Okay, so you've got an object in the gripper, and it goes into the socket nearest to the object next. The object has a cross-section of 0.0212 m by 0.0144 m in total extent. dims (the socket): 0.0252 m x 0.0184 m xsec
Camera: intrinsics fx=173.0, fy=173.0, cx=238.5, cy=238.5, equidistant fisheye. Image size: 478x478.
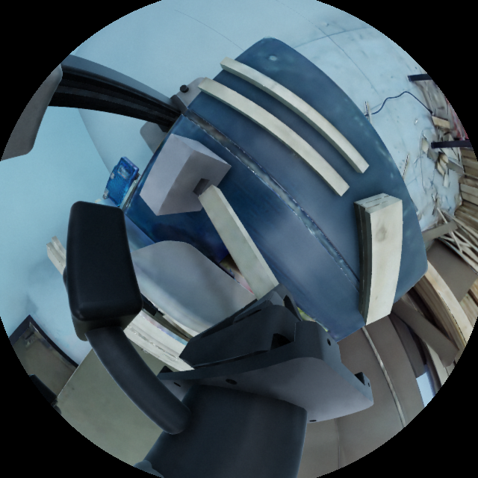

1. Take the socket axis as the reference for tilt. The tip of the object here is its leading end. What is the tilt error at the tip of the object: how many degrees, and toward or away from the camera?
14.1° away from the camera
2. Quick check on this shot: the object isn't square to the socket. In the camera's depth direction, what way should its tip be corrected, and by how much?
Toward the camera, 14.1°
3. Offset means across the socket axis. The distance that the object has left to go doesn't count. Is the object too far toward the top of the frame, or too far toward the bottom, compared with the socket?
Too far toward the top
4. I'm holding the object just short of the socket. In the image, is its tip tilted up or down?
Up
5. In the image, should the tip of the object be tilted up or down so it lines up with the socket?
down
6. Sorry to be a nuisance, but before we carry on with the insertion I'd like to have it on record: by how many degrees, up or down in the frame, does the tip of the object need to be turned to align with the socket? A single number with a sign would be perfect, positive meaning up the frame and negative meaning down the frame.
-13.1°
